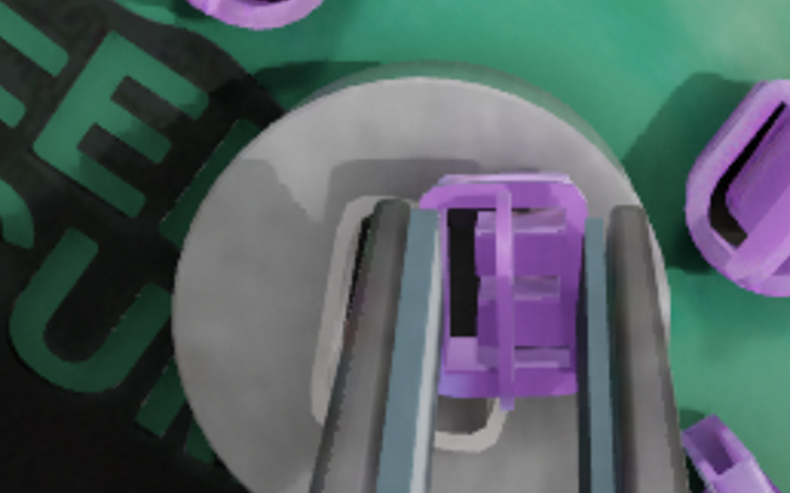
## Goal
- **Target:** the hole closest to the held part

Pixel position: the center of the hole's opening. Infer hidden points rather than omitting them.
x=422, y=325
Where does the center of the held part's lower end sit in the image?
x=507, y=260
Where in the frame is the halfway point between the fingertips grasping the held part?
x=509, y=264
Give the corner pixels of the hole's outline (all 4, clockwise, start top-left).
x=354, y=207, x=525, y=237, x=487, y=439, x=319, y=412
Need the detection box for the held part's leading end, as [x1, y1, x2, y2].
[436, 172, 577, 347]
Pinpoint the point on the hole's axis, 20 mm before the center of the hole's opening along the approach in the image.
x=408, y=388
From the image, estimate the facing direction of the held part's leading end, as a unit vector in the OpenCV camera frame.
[-0.01, -0.13, 0.99]
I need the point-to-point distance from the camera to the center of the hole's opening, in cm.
15.2 cm
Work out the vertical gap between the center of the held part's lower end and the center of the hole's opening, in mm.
4 mm
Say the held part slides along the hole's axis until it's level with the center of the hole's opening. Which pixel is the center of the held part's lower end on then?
x=507, y=252
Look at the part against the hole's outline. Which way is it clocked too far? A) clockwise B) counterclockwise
B
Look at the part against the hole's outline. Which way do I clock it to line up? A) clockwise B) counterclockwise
A
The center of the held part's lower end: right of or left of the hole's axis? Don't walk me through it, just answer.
right
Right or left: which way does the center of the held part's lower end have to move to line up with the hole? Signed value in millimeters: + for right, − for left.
-10
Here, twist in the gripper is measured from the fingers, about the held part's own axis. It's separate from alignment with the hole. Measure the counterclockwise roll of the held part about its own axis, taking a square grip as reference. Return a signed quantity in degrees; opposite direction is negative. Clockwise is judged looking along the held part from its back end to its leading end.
3
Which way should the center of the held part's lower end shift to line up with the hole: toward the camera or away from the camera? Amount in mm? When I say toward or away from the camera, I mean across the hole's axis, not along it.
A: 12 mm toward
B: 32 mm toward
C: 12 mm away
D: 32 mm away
C
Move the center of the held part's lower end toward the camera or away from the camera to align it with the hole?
away
